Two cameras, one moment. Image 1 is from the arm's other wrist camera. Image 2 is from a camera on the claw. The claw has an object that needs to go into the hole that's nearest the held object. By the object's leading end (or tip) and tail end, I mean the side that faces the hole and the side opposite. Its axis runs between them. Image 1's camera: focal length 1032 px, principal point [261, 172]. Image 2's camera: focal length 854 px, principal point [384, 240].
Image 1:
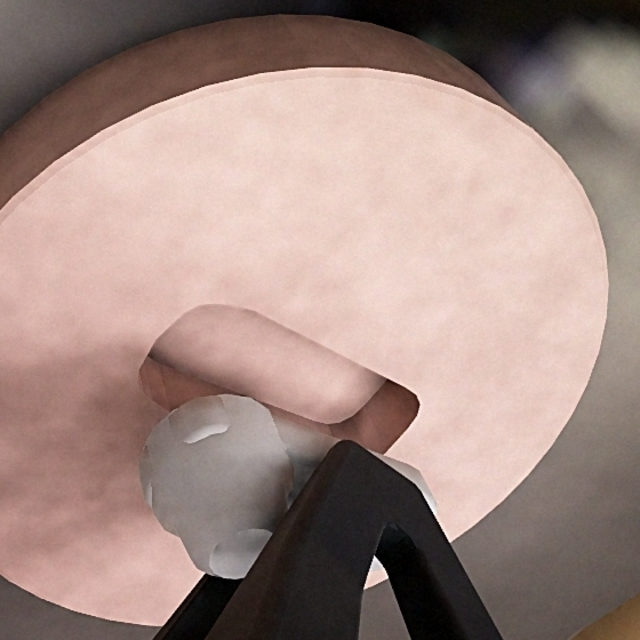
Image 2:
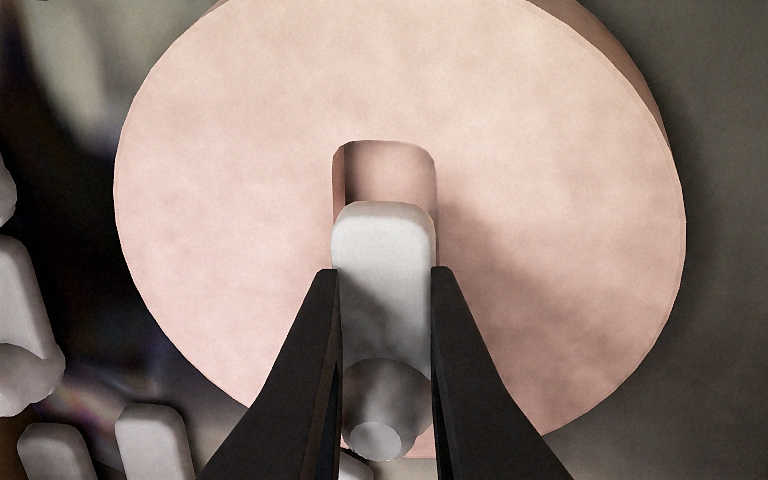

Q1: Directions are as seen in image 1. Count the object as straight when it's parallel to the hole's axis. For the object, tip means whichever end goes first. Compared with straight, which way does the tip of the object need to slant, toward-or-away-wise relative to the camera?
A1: Away from the camera
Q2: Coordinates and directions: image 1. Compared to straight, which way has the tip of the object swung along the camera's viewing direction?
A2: Toward the camera
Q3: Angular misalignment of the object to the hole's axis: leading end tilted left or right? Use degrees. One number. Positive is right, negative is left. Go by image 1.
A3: -1.4
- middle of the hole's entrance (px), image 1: [285, 393]
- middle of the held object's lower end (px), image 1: [284, 466]
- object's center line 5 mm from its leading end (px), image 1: [295, 493]
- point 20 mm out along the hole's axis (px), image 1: [322, 490]
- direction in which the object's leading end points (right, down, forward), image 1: [-0.27, -0.51, 0.81]
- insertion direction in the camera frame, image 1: [-0.24, -0.50, 0.83]
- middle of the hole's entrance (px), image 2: [386, 255]
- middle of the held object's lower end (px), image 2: [390, 311]
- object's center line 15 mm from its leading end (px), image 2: [376, 362]
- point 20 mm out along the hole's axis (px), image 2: [368, 318]
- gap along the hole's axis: 13.9 mm
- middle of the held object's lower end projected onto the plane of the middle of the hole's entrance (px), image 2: [400, 268]
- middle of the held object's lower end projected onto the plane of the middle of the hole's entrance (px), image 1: [261, 400]
